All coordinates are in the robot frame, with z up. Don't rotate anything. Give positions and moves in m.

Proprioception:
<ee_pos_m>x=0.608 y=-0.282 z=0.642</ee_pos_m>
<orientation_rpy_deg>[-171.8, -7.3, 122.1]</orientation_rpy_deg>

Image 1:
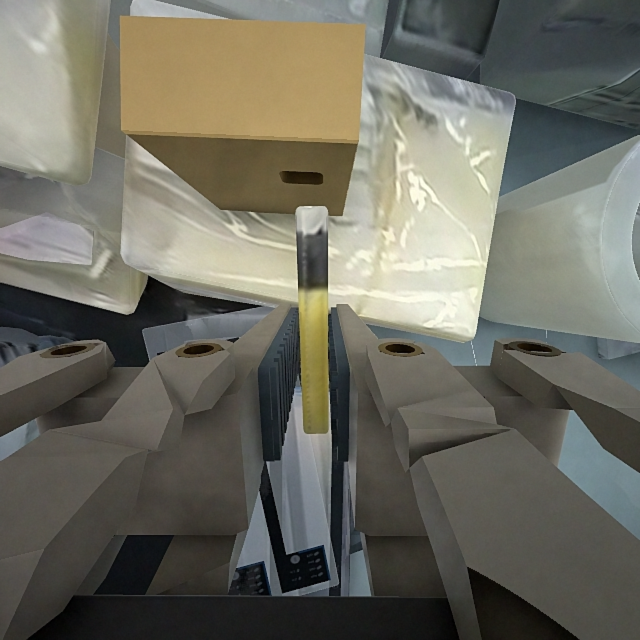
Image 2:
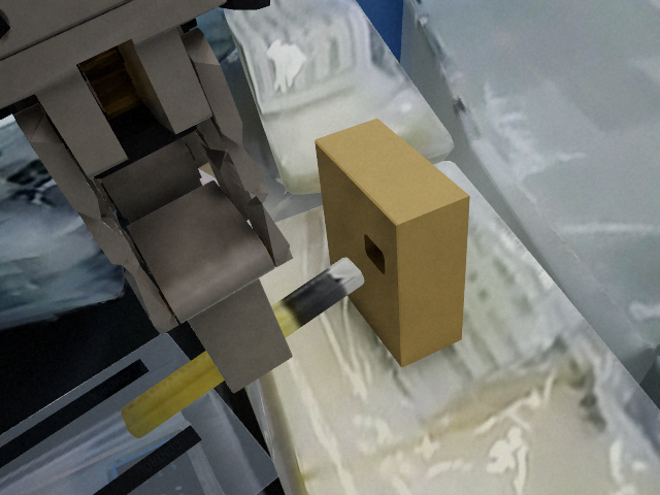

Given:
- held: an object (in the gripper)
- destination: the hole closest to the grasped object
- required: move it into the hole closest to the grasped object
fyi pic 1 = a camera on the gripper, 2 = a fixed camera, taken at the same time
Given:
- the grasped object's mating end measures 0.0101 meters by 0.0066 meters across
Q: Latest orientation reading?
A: [-171.8, -7.3, 122.1]
